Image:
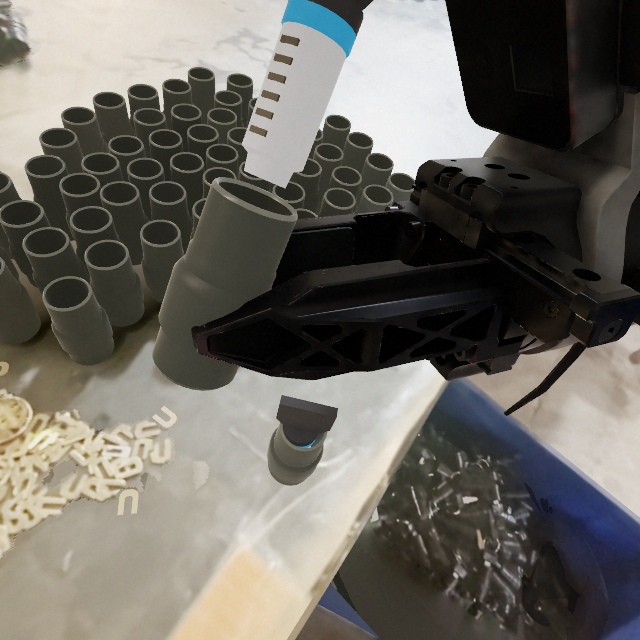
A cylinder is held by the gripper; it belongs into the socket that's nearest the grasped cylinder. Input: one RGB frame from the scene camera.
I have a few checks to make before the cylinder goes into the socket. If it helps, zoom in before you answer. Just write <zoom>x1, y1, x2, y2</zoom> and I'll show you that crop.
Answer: <zoom>80, 0, 430, 350</zoom>
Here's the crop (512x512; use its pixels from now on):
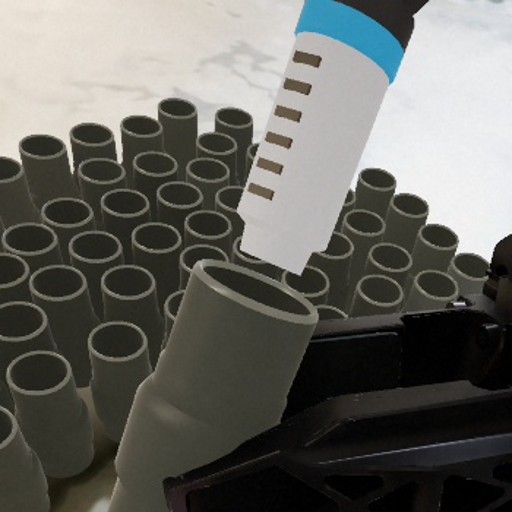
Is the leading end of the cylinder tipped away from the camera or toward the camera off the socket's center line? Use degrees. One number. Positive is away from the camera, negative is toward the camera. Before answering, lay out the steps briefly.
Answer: If it were straight, the cylinder would be seen about 80° from end-on
It's seen about 89° from end-on
Its tail end leans 89 - 80 = 9° away from the camera, so its leading end points toward the camera
Final answer: -9
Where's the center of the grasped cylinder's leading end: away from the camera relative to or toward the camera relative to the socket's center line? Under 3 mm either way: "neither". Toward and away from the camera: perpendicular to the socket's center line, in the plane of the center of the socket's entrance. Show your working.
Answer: Leading end at x=270, y=262, socket at x=259, y=287
Gap along the axis ≈ 4.2 mm
Pushed straight in, it lands at x=260, y=288
Its miss has a component of 0.0 px toward the camera
Scale that way ≈ 1.35 px/mm
Offset = 0.0 / 1.35 = 0.0 mm
Final answer: neither
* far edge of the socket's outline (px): x=263, y=276
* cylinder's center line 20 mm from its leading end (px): x=317, y=132
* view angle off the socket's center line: 78°
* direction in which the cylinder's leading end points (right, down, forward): [-0.38, 0.89, 0.25]
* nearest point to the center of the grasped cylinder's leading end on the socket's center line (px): x=268, y=262
